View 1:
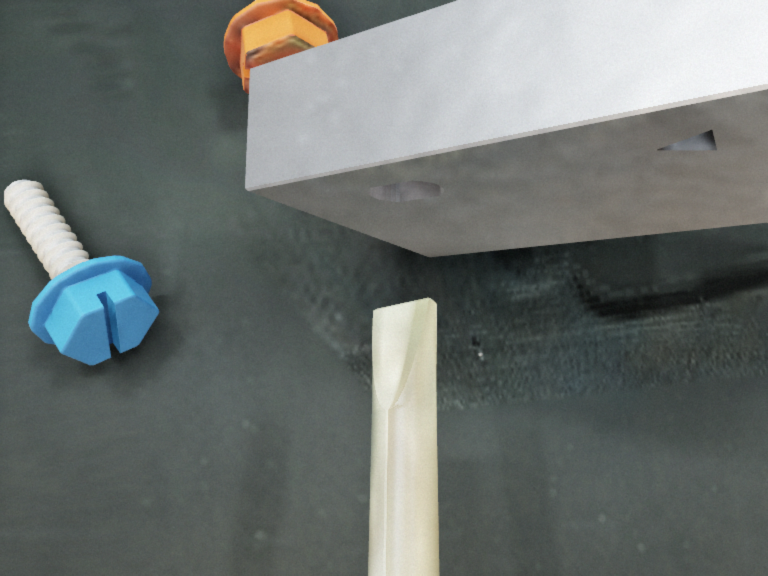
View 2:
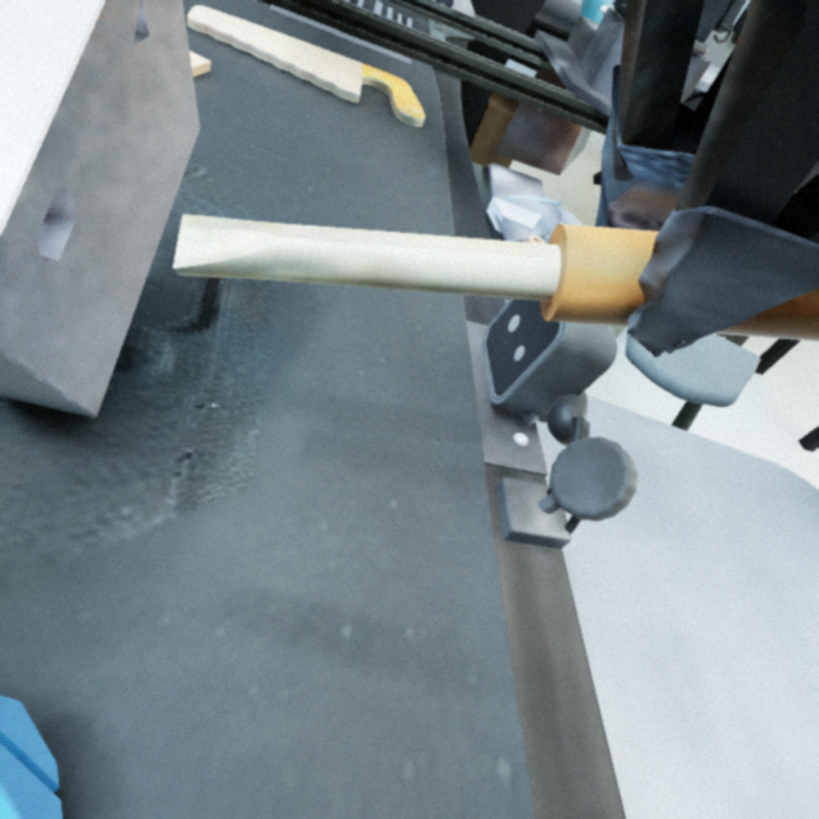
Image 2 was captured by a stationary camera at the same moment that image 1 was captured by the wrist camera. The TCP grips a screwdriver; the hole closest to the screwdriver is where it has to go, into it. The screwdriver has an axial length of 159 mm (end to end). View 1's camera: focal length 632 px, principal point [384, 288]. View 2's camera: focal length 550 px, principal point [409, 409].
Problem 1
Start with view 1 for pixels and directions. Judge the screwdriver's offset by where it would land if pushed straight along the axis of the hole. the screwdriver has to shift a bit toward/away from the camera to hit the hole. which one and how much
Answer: away, 4.6 mm
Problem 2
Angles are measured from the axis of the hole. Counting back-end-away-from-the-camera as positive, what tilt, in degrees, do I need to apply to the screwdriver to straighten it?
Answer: 15 degrees
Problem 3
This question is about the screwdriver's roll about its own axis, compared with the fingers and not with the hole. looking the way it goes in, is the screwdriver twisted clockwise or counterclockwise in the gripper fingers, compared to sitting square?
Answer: counterclockwise
